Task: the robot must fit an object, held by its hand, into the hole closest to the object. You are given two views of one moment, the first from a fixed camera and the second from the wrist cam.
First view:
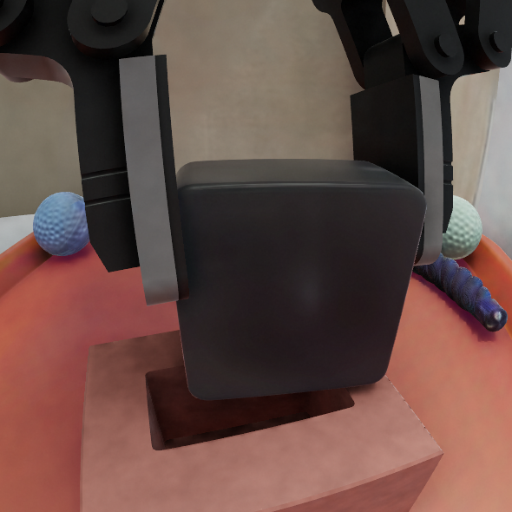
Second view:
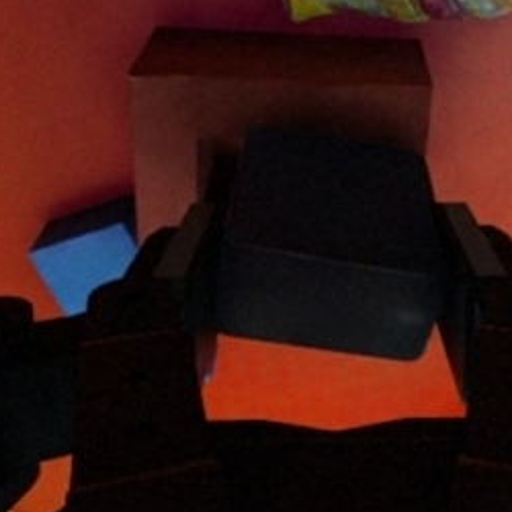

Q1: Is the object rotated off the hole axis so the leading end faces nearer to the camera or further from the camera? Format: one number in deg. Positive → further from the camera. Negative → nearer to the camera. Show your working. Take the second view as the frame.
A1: Leading end at (328, 176)
30 mm back along its center line: (328, 260)
If it were straight, that would be at (326, 258)
The difference has a component of 1.6 px further from the camera
At about 4.09 px/mm, that's 1.6 / 4.09 = 0.4 mm
Its tail end leans asin(0.4 / 30) = 1° that way, so its leading end points nearer to the camera
Final answer: -1
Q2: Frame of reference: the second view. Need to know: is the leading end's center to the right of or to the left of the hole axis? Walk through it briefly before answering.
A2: Leading end at (328, 176), hole at (285, 184)
Gap along the axis ≈ 2.5 mm
Pushed straight in, it lands at (328, 170)
Its miss has a component of 41.4 px to the right
Scale that way ≈ 4.16 px/mm
Offset = 41.4 / 4.16 = 10.0 mm
Final answer: right
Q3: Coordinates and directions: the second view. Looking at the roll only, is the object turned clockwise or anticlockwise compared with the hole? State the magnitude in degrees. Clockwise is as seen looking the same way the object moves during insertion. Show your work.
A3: Across its leading end, its midline runs from (243, 162) to (410, 189)
Matched to the hole, that would run from (242, 173) to (412, 178)
So it's rolled about 8° clockwise
Final answer: 8° clockwise
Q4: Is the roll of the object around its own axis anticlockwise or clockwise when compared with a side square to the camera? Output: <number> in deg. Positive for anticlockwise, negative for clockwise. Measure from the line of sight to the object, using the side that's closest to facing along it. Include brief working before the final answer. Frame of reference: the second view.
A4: Across its leading end, its midline runs from (243, 162) to (410, 189)
Square to the camera, that would run from (242, 177) to (412, 175)
So it's rolled about 11° clockwise
Final answer: -11
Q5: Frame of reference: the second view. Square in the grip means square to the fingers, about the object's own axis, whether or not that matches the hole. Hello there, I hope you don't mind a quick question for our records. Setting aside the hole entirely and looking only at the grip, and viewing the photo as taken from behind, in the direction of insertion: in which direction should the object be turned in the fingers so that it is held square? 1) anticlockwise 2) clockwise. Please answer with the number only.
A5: 1
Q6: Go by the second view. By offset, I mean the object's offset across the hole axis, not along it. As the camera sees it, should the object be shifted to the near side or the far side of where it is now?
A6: the far side
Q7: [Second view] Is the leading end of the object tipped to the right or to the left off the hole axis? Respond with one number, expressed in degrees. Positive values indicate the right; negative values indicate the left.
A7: -1
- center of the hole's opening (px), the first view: (245, 389)
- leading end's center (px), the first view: (282, 360)
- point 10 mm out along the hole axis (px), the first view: (243, 354)
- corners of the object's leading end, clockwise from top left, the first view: (193, 337), (349, 326), (381, 386), (194, 404)
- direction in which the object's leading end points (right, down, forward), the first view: [-0.02, 0.79, 0.61]
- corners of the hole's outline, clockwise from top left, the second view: (195, 136), (378, 144), (371, 228), (197, 221)
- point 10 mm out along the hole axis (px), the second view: (283, 208)
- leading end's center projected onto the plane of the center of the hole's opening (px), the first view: (282, 368)
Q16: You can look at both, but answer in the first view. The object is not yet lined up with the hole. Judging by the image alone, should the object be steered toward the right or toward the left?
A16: Toward the left
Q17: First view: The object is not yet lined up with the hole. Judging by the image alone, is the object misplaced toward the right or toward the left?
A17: Toward the right
